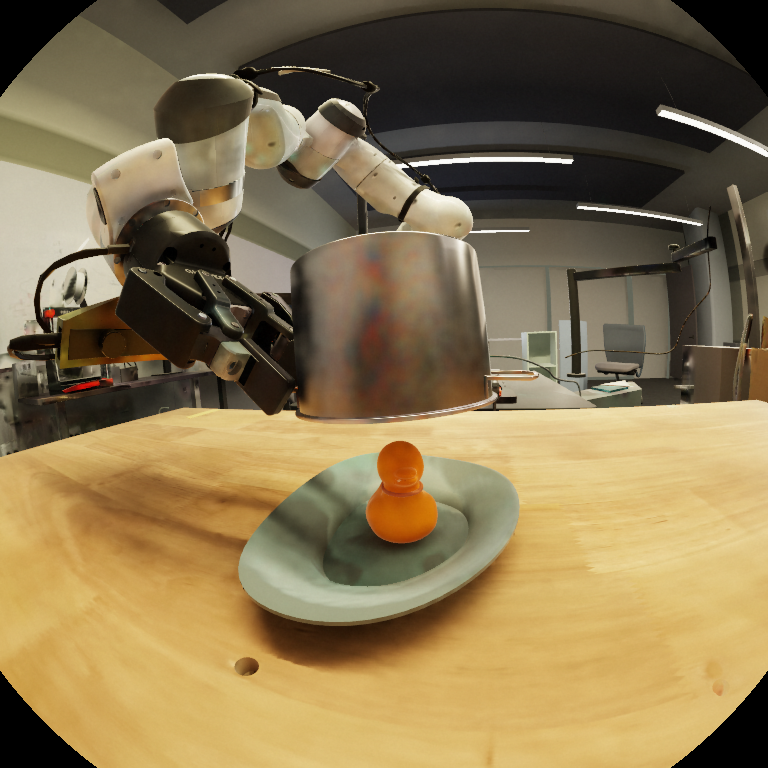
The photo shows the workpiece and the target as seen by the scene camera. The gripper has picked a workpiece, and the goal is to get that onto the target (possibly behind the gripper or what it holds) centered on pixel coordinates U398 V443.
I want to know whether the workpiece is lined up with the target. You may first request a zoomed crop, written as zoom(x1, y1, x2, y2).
zoom(270, 220, 580, 530)
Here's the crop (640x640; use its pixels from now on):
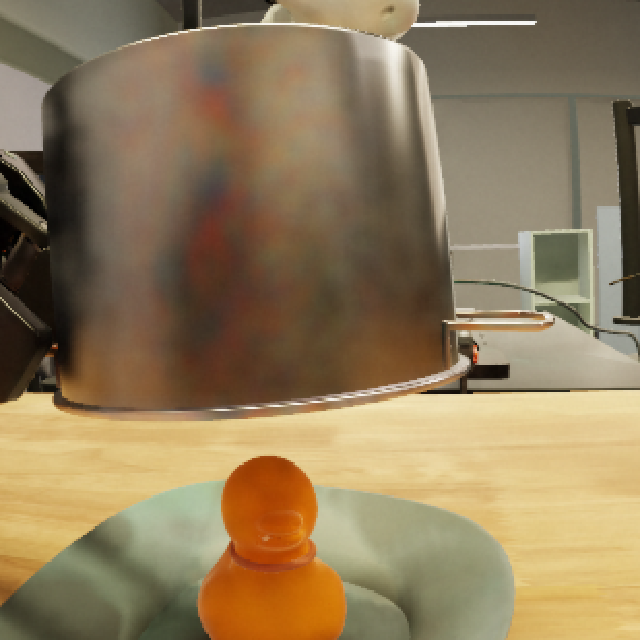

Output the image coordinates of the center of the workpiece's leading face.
x=260, y=380

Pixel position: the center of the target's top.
x=266, y=462

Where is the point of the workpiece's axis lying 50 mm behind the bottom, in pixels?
x=240, y=167

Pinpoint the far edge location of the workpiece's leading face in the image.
x=260, y=360

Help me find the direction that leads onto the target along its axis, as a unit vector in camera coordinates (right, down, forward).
[0.05, 0.99, 0.11]

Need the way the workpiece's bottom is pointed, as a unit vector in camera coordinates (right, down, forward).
[0.09, 0.99, 0.07]

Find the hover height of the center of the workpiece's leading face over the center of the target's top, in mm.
19.9 mm

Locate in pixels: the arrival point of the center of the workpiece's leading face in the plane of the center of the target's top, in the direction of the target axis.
x=264, y=462

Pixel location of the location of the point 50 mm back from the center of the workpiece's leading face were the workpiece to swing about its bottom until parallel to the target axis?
x=250, y=165

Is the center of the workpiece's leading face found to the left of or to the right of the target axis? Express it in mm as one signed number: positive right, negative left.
-0.5

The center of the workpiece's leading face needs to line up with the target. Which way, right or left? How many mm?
right, 0.5 mm

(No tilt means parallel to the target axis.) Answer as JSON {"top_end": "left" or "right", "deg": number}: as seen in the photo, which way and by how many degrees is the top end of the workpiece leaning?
{"top_end": "left", "deg": 3}

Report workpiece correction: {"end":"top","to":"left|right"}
{"end":"top","to":"right"}

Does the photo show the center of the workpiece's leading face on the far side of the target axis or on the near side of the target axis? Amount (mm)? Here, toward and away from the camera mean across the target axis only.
near side, 0.2 mm

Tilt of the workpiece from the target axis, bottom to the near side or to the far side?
near side

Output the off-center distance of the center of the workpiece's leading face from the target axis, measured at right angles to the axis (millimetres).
0.5 mm
